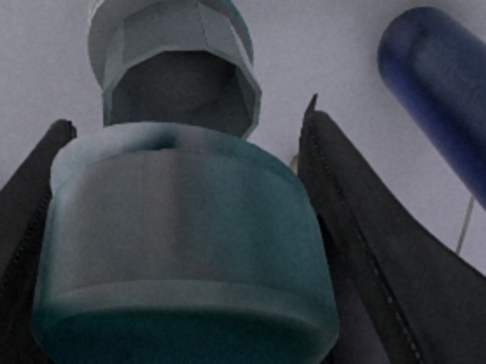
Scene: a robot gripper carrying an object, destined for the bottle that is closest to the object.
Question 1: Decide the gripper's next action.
Tilt the object's rear end 8° right and 11° to the near side, pivoting on its leading end. Move the object 2 mm right and 1 mm to the far side. Then push it straight on.

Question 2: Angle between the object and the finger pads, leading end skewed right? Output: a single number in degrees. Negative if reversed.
2
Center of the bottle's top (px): (182, 112)
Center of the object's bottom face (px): (180, 214)
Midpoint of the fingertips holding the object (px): (189, 138)
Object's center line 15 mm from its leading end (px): (175, 304)
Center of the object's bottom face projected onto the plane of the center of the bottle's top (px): (169, 110)
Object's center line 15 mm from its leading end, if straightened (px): (189, 294)
